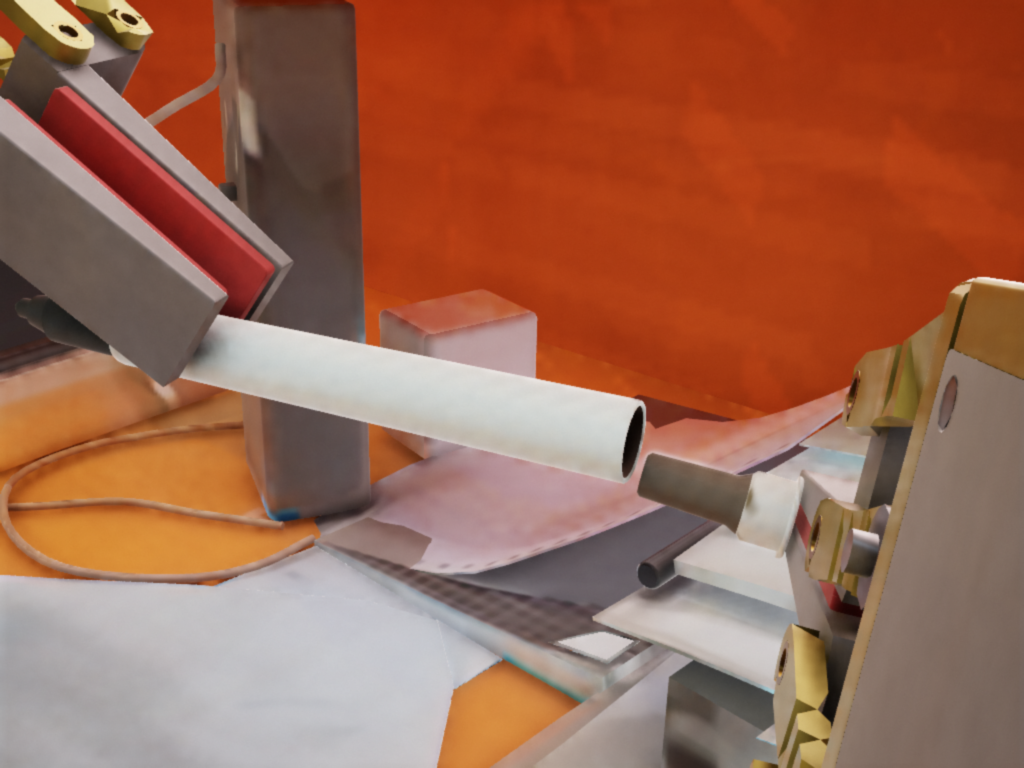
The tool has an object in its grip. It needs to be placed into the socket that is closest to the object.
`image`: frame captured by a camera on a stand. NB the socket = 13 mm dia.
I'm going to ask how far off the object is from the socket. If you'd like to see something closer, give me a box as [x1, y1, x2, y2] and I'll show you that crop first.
[590, 350, 820, 580]
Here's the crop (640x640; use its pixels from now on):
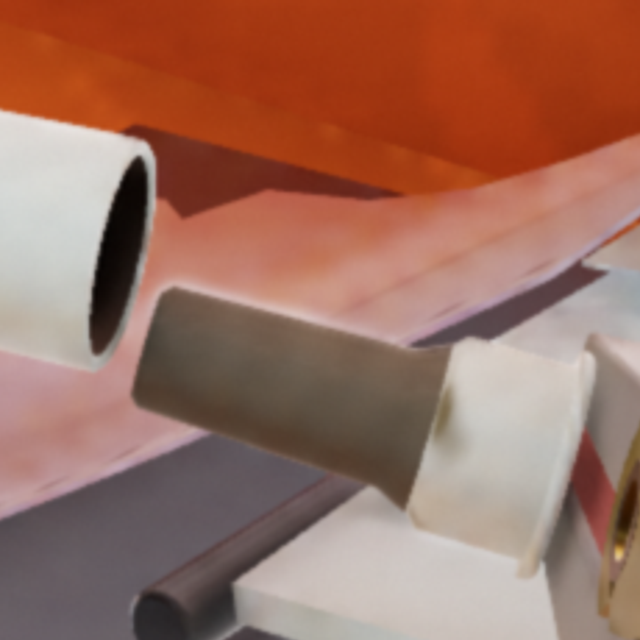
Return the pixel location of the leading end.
(146, 344)
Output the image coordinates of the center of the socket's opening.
(120, 256)
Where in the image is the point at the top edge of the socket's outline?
(142, 155)
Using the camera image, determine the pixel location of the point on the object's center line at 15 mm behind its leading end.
(372, 411)
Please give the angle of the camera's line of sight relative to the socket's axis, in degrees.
77°
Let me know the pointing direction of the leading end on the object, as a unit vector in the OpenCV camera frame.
[-0.95, -0.28, 0.17]
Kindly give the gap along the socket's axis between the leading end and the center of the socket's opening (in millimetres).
1.3 mm
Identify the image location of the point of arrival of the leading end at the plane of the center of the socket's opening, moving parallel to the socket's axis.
(126, 339)
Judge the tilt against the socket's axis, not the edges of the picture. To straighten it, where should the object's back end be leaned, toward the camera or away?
It should be leaned toward the camera.
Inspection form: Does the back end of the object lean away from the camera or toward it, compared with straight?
The back end leans 9° away from the camera.
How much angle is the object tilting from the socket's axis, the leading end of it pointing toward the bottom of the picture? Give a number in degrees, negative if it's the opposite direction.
-4
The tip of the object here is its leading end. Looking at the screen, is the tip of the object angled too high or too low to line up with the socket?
Too high
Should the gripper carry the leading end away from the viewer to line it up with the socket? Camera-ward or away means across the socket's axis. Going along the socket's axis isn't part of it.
no
